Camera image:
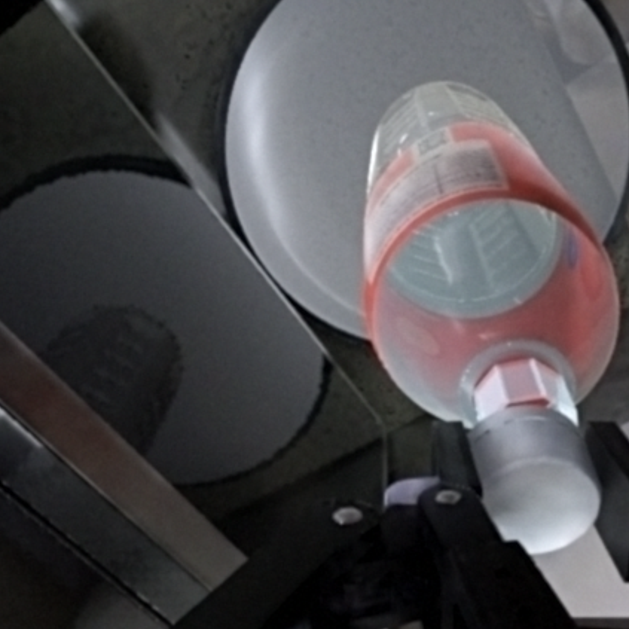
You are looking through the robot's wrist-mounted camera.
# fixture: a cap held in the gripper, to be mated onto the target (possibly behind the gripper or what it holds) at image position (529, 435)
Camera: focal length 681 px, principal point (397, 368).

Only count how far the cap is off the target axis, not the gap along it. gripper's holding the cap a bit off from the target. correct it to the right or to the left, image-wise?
to the right
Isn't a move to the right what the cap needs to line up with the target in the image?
Yes
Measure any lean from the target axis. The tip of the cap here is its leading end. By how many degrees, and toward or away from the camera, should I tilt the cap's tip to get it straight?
3 degrees, away from the camera.
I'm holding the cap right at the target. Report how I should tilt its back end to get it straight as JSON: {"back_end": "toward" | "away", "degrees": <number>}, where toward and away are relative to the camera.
{"back_end": "toward", "degrees": 3}
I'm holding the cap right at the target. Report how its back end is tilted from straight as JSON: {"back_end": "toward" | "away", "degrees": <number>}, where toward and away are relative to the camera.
{"back_end": "away", "degrees": 3}
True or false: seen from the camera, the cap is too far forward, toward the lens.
False
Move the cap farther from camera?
No
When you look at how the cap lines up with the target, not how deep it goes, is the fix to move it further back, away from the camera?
No
